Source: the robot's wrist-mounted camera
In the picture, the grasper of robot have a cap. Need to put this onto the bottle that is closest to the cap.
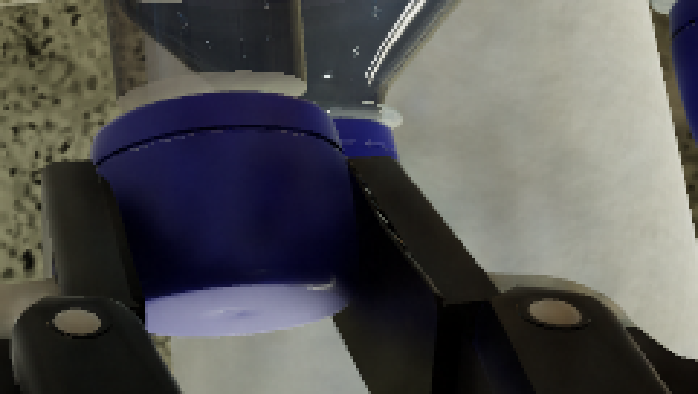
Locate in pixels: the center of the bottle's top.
(210, 97)
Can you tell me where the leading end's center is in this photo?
(209, 134)
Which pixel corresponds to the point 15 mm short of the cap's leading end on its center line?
(224, 255)
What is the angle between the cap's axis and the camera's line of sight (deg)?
70.0
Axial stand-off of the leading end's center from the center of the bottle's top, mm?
4.7 mm
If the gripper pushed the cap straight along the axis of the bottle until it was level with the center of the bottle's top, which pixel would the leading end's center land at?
(206, 97)
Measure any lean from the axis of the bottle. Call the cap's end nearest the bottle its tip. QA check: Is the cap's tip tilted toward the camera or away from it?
The tip is tilted 7.5° away from the camera.
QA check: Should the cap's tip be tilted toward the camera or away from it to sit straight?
The tip should be tilted 7.5° toward the camera.
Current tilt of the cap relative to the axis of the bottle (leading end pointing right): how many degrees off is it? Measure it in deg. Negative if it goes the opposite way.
-1.0
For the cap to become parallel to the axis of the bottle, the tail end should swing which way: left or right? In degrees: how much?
1.0° left
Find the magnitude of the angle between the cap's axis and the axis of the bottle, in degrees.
7.5
